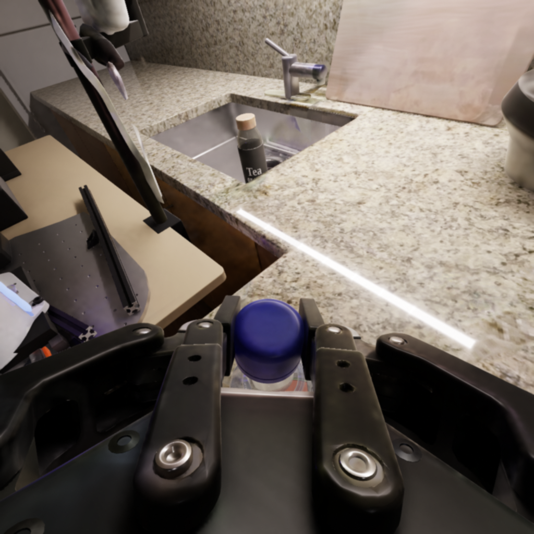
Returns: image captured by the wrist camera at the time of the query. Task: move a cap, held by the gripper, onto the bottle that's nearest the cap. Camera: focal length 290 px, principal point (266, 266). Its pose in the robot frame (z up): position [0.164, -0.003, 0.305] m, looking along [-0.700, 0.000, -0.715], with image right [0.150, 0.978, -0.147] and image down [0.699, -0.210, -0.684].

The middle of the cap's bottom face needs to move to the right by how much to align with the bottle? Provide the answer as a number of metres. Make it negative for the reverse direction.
-0.001
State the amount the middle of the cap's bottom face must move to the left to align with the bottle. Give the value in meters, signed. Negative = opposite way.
0.001
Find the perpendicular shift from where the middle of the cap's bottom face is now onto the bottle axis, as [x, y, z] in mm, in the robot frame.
[2.0, -0.9, 0.0]
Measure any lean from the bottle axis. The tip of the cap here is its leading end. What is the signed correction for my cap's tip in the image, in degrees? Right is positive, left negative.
9°
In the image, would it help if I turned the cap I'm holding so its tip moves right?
Yes
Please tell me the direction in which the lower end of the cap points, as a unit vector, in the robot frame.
[-0.04, -0.16, -0.99]
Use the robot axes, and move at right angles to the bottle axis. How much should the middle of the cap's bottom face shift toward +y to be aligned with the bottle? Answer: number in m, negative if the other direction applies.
-0.001
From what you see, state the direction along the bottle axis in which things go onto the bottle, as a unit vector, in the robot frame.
[0.00, 0.00, -1.00]
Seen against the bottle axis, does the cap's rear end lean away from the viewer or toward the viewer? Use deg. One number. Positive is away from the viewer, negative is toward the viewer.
-3
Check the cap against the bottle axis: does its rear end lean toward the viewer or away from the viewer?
toward
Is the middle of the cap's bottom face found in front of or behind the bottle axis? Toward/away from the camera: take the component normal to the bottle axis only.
behind
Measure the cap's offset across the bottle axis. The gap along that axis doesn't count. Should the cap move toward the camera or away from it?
toward
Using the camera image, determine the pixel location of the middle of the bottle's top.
(268, 359)
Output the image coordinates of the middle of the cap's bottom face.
(267, 350)
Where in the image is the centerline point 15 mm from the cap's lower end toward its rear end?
(268, 333)
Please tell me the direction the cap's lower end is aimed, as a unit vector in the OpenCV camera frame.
[-0.02, 0.68, 0.73]
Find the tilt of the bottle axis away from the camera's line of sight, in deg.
27
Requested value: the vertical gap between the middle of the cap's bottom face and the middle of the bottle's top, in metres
0.005
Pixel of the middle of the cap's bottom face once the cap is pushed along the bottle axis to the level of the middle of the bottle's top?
(269, 355)
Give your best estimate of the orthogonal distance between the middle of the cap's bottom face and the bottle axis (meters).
0.002
